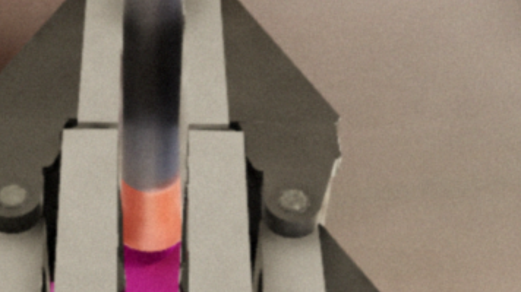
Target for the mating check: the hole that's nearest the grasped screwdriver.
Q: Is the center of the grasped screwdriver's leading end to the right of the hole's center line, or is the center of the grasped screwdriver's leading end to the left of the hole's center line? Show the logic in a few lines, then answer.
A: Leading end at [149, 221], hole at [133, 236]
Gap along the axis ≈ 3.9 mm
Pushed straight in, it lands at [149, 235]
Its miss has a component of 15.8 px to the right
Scale that way ≈ 4.79 px/mm
Offset = 15.8 / 4.79 = 3.3 mm
So: Right
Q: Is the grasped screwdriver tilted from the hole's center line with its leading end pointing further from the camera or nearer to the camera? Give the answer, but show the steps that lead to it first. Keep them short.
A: If it were straight, the grasped screwdriver would be seen about 47° from end-on
It's seen about 37° from end-on
Its rear end leans 47 - 37 = 10° nearer to the camera, so its leading end points further from the camera
So: Further
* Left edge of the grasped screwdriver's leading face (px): [110, 221]
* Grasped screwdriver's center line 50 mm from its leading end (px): [152, 48]
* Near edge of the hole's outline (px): [132, 267]
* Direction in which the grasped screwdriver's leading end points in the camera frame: [0.00, 0.66, 0.75]
